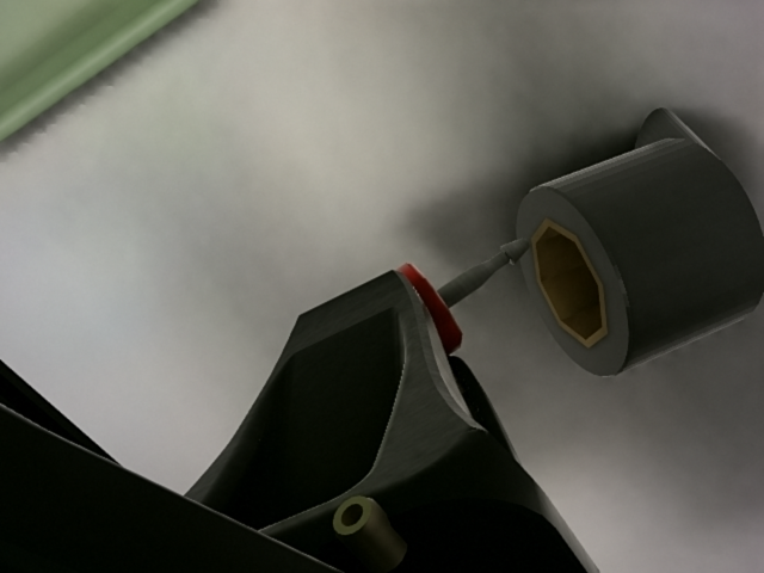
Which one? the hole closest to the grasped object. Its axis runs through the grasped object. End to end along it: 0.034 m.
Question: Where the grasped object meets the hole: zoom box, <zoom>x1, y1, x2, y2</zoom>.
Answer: <zoom>340, 70, 690, 420</zoom>
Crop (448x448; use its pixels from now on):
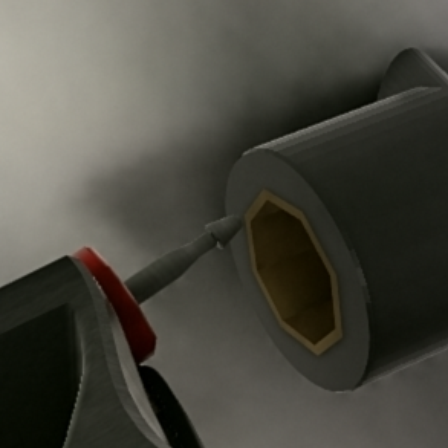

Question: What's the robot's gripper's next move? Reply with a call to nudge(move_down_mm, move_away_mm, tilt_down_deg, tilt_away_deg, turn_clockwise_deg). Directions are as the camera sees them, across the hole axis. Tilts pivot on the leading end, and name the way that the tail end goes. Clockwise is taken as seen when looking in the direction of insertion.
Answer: nudge(9.8, 3.9, -12, -10, 0)

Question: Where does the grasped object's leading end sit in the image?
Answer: (239, 219)

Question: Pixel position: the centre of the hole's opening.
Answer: (291, 273)

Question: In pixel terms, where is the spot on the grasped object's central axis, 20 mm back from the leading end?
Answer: (122, 299)

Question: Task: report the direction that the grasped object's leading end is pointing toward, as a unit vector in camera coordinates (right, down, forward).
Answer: [0.83, -0.56, 0.07]

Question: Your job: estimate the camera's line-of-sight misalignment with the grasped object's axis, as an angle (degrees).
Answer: 76.5°

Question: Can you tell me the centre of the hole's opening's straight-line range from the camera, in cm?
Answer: 16.2 cm

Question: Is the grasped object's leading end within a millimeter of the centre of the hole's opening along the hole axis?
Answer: no

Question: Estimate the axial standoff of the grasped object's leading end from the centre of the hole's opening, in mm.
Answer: 6 mm

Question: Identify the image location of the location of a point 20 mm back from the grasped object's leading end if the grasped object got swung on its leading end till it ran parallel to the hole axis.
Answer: (112, 269)

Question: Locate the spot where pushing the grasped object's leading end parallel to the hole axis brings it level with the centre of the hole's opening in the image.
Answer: (276, 205)

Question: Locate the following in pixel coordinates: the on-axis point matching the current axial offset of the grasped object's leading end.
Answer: (255, 287)
